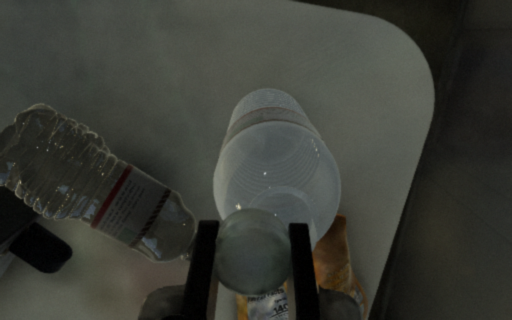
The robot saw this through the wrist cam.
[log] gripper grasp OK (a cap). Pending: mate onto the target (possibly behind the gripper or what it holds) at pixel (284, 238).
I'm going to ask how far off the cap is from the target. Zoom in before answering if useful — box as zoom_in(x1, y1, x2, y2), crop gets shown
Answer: zoom_in(130, 120, 330, 320)
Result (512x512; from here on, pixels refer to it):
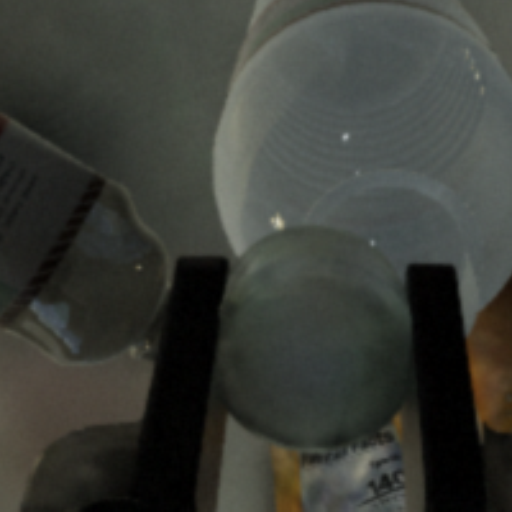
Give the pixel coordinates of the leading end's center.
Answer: (312, 316)
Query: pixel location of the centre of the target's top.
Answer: (396, 302)
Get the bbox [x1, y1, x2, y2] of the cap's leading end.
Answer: [217, 224, 407, 405]
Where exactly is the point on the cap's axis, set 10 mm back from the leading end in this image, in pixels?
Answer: (313, 346)
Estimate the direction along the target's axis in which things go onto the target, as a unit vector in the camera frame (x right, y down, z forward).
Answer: [0.00, -0.31, 0.95]
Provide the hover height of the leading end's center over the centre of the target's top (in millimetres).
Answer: 3.7
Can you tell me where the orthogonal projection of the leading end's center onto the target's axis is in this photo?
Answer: (398, 316)
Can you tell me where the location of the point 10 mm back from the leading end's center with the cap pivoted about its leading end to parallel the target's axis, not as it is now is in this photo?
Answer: (312, 356)
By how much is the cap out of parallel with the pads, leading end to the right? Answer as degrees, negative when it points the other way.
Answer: -1
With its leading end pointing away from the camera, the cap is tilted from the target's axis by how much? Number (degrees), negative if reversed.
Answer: 8
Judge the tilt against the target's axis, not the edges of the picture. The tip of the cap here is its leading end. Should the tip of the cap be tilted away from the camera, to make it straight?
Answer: No
